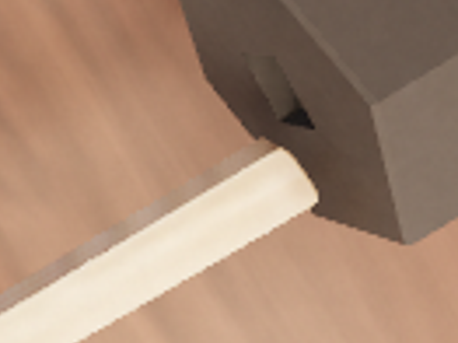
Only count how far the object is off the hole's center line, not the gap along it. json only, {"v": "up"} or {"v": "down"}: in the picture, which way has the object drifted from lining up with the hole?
{"v": "down"}
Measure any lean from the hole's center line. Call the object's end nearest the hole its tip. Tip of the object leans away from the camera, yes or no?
No
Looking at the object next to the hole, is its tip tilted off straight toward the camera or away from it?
Its tip is tilted off toward the camera.
